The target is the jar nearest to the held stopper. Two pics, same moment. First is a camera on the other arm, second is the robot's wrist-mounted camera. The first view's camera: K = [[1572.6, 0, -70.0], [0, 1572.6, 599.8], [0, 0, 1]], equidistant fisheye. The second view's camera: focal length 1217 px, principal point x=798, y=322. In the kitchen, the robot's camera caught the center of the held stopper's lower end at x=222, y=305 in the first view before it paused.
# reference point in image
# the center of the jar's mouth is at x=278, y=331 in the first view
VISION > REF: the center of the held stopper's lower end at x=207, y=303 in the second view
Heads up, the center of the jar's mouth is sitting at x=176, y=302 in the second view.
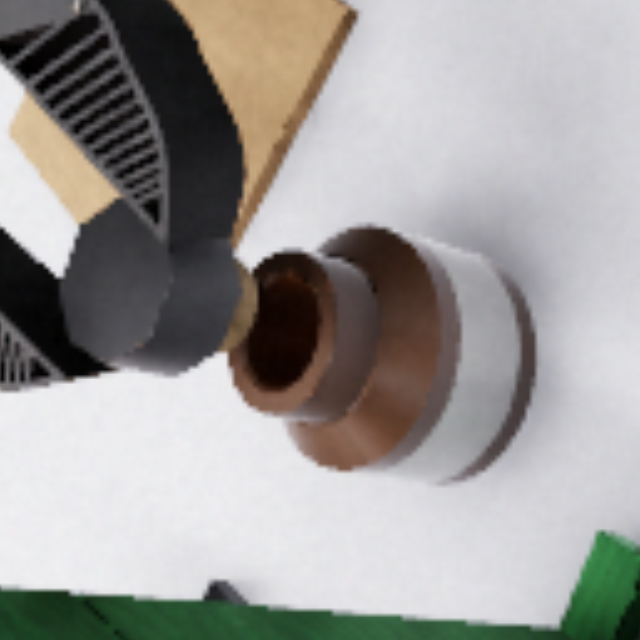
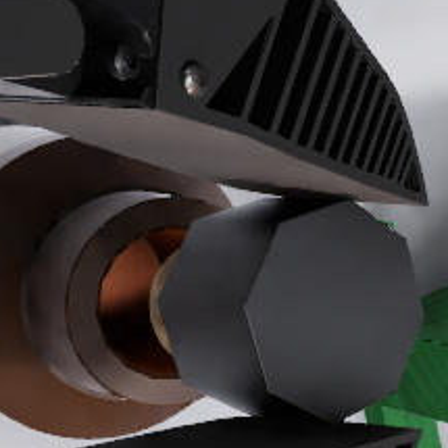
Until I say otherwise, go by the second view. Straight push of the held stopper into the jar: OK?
Not yet. Swing the held stopper's rear end 6° toward the bottom of the picture and 4° nearer to the camera, pivoting on its leading end. Move the held stopper 0.001 m toward the bottom of the picture and 0.003 m further from the camera. Then slide it straight in.
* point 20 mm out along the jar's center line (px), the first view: x=200, y=315
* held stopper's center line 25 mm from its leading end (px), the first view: x=129, y=282
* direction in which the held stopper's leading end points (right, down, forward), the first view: [0.81, 0.05, 0.58]
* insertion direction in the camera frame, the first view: [0.88, 0.06, 0.47]
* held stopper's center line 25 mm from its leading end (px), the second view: x=322, y=310
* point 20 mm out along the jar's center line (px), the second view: x=249, y=318
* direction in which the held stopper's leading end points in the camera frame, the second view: [-0.88, -0.04, 0.46]
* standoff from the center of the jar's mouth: 0.014 m
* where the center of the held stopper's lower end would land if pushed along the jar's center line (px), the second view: x=158, y=293
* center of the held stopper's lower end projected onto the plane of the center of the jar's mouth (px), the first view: x=275, y=316

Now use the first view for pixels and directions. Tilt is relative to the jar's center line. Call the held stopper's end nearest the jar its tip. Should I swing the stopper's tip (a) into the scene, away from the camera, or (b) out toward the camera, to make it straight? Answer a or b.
b

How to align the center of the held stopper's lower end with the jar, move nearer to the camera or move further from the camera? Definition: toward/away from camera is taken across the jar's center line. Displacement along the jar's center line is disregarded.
nearer

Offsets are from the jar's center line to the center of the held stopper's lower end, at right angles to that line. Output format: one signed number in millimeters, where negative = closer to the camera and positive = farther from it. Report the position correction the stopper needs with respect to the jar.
-2
